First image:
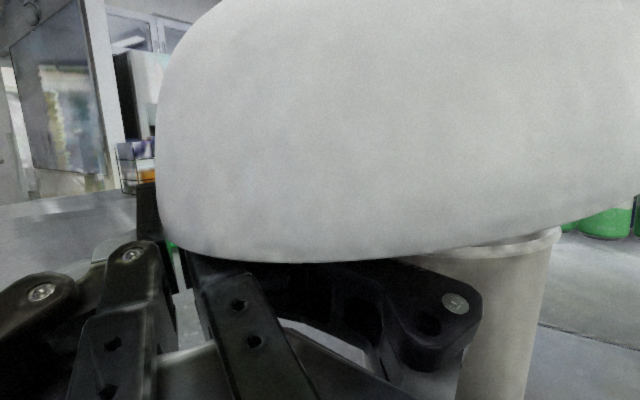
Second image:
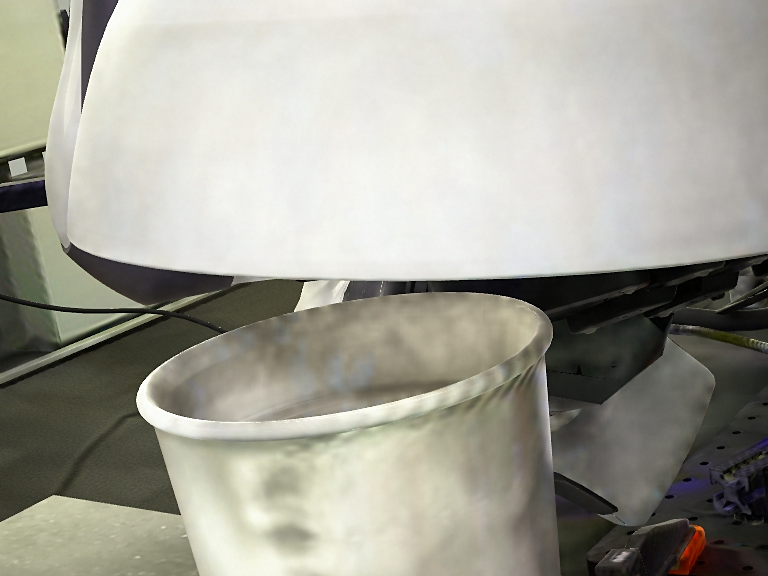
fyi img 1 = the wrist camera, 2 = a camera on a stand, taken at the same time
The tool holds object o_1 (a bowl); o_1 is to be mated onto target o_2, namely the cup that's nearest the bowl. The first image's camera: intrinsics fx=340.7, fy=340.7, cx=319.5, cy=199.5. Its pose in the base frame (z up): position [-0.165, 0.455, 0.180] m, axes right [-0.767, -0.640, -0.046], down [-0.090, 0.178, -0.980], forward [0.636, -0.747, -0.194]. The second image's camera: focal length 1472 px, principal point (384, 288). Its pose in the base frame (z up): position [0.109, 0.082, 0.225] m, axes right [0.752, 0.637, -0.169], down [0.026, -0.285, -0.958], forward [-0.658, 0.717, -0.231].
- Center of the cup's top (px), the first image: (441, 216)
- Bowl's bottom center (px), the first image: (377, 170)
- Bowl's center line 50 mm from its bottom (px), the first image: (360, 44)
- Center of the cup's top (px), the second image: (342, 350)
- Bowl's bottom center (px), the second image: (465, 212)
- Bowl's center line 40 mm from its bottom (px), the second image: (459, 28)
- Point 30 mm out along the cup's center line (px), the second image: (318, 216)
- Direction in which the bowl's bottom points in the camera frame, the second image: [0.04, 0.98, 0.18]
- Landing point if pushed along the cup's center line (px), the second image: (481, 315)
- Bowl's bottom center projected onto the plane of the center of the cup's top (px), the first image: (378, 224)
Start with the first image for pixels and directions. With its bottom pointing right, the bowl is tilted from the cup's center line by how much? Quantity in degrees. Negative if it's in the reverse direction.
6
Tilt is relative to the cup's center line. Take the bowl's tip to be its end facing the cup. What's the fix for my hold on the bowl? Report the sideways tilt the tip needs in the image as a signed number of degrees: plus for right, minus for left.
-6°
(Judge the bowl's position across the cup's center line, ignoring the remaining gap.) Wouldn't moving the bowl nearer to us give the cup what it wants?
No
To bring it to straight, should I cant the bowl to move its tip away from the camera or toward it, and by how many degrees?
Tip toward the camera, 5°
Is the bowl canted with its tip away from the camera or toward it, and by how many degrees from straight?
Tip away from the camera, 5°
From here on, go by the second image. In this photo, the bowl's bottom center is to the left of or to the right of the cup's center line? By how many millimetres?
Right, 31 mm
